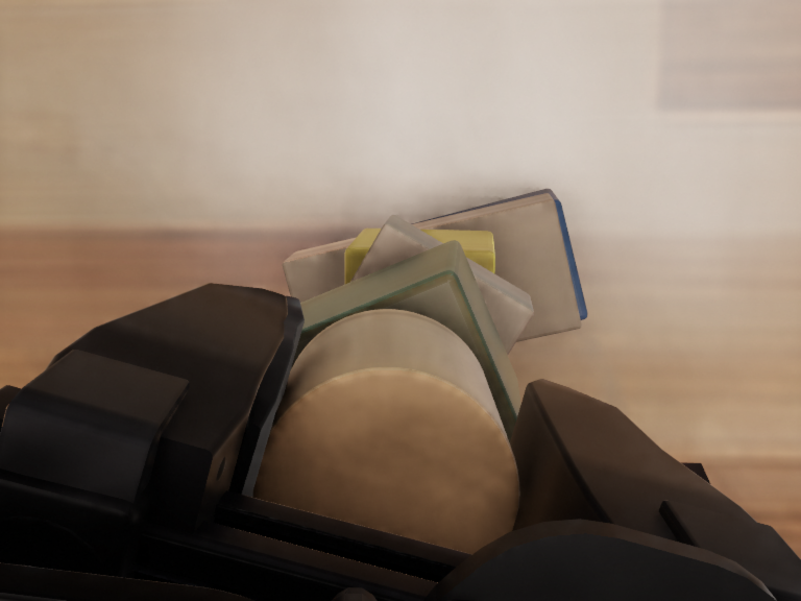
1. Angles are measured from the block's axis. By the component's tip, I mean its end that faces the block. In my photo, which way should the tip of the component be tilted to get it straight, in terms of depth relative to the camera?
Toward the camera

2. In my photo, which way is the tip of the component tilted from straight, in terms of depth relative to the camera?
Away from the camera

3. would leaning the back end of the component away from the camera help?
yes

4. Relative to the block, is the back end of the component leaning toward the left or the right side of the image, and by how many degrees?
Toward the right side, 5 degrees

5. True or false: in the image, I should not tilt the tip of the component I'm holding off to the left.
True
